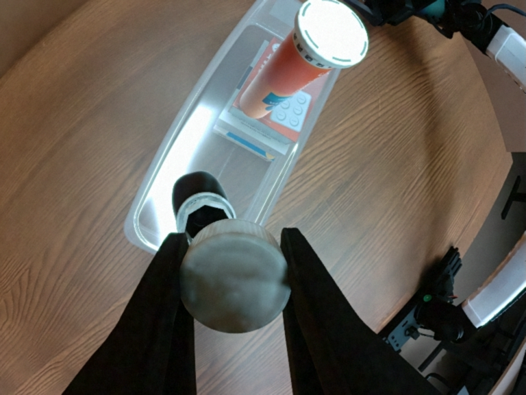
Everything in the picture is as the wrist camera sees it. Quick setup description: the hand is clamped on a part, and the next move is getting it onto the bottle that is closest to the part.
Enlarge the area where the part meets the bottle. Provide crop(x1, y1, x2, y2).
crop(140, 180, 300, 340)
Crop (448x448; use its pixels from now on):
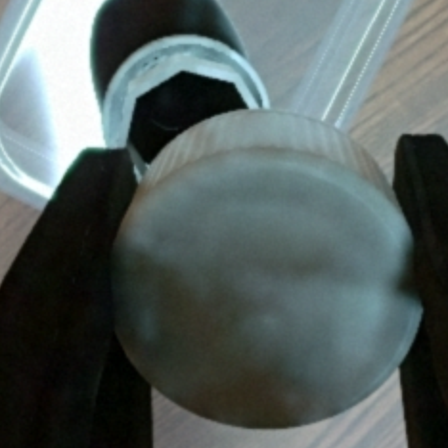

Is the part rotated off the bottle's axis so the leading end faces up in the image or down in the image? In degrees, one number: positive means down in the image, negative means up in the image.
-1

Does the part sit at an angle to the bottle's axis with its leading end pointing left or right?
Right

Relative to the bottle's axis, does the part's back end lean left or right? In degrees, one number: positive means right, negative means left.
-10

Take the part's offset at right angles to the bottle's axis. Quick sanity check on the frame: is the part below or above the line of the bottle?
Below

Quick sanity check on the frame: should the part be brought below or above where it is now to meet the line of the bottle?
Above

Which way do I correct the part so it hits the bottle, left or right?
left

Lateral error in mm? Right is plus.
5 mm
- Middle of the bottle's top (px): [192, 138]
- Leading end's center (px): [265, 241]
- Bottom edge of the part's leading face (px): [269, 358]
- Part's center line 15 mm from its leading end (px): [265, 303]
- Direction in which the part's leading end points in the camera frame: [-0.10, -0.12, 0.99]
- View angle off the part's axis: 22°
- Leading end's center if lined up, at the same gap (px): [219, 211]
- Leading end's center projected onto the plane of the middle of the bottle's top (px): [224, 160]
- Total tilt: 10°
